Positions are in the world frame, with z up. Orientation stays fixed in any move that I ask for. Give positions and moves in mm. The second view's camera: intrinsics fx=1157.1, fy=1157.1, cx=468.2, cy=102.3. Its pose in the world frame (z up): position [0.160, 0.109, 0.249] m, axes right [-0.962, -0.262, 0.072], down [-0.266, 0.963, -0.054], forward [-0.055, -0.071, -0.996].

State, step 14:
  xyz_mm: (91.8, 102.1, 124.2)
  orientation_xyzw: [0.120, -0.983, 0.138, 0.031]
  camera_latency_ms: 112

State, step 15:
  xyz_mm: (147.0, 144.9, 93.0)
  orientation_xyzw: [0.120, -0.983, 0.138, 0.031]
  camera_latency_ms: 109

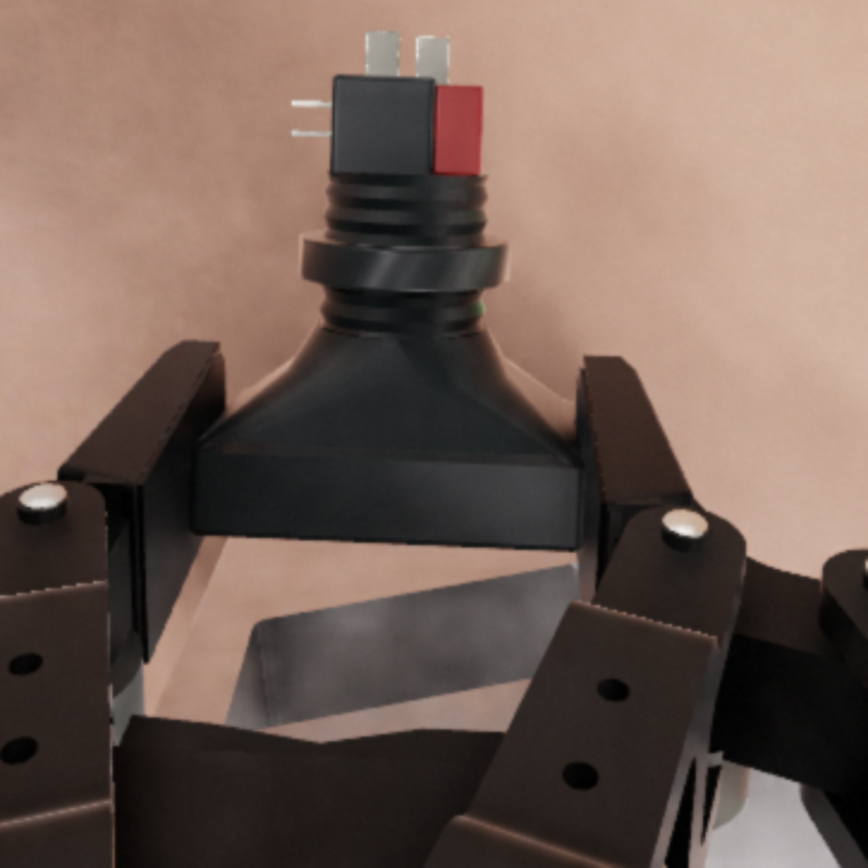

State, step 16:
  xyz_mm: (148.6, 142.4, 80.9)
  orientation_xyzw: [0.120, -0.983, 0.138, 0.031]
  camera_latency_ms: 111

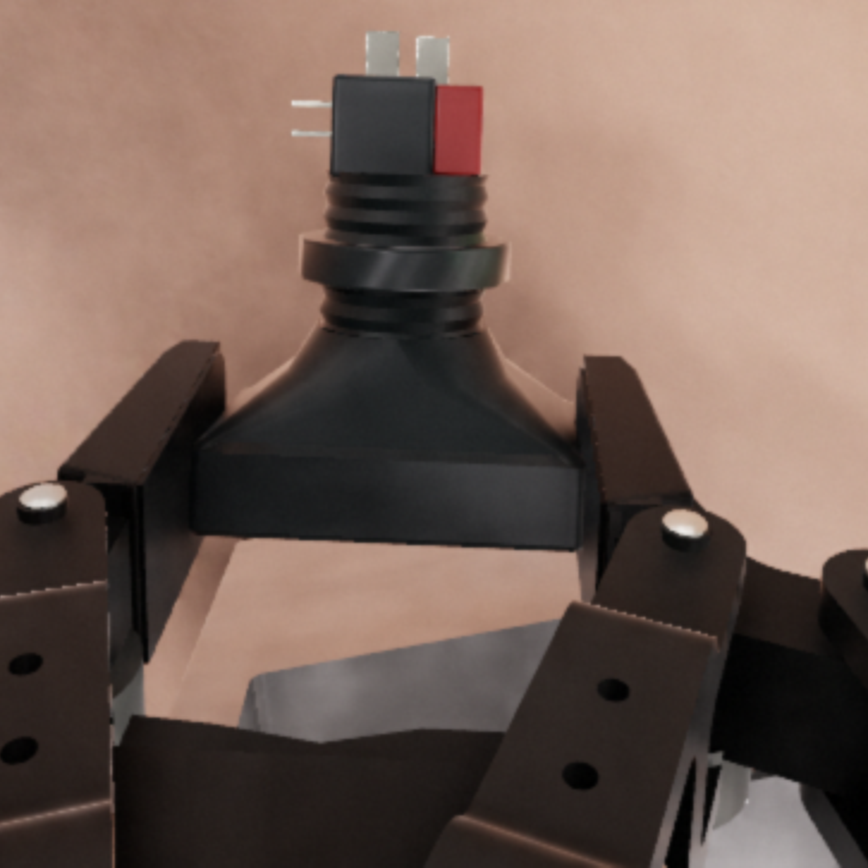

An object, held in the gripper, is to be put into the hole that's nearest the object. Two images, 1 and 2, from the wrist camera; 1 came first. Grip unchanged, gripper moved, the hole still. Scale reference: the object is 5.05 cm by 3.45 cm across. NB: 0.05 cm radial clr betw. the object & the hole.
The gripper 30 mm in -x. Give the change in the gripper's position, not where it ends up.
(-30.0, 0.0, 0.0)

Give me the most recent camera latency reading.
111 ms
